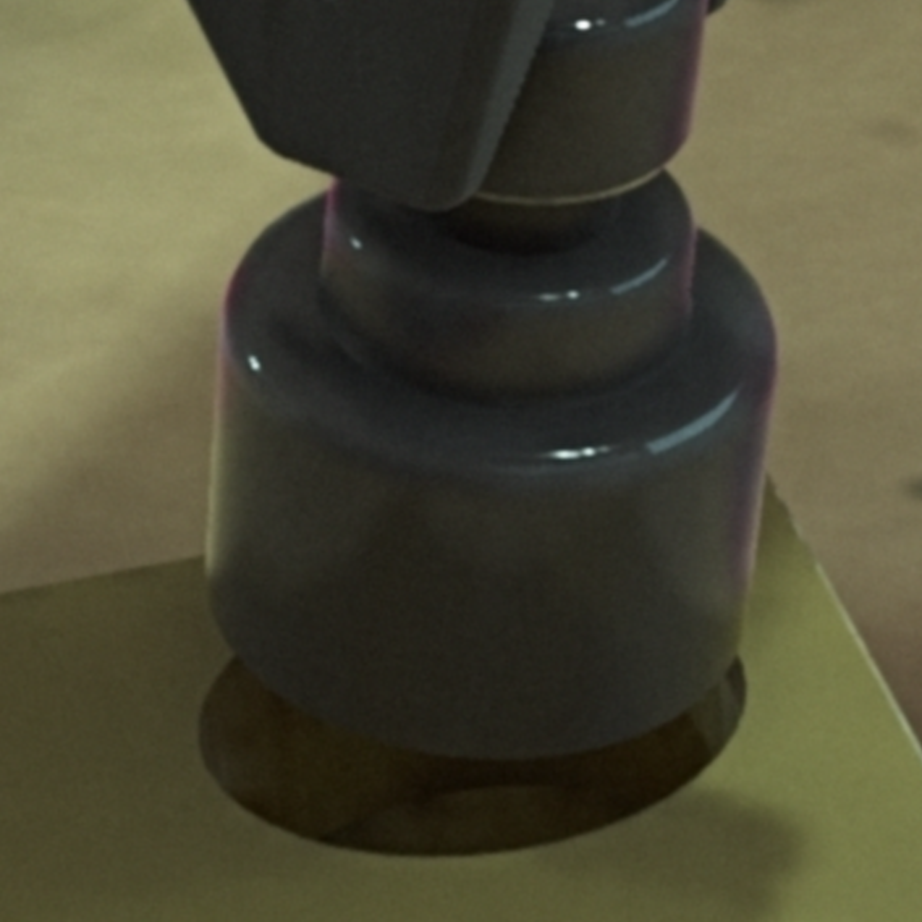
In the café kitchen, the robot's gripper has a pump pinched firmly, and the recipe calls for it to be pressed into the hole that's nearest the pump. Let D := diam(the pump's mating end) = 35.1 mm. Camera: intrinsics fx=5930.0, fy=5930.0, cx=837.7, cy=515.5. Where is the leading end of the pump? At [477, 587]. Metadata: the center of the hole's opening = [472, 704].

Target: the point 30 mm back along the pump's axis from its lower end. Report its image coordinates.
[513, 204]
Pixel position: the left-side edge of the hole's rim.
[197, 733]
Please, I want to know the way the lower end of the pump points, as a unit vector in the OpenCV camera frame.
[-0.11, 0.80, 0.59]
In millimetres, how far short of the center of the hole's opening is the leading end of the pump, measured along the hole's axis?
7.8 mm
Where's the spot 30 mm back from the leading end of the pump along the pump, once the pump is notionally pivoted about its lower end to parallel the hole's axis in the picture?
[435, 176]
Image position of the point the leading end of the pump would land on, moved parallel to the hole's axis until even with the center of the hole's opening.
[488, 689]
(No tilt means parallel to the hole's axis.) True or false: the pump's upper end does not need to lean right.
true
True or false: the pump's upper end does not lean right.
false
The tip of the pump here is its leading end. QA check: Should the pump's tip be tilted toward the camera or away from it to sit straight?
The tip should be tilted 7° toward the camera.
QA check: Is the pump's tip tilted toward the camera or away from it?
The tip is tilted 7° away from the camera.
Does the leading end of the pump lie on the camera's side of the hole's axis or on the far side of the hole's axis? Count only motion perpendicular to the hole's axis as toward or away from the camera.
far side
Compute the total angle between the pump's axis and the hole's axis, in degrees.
11°
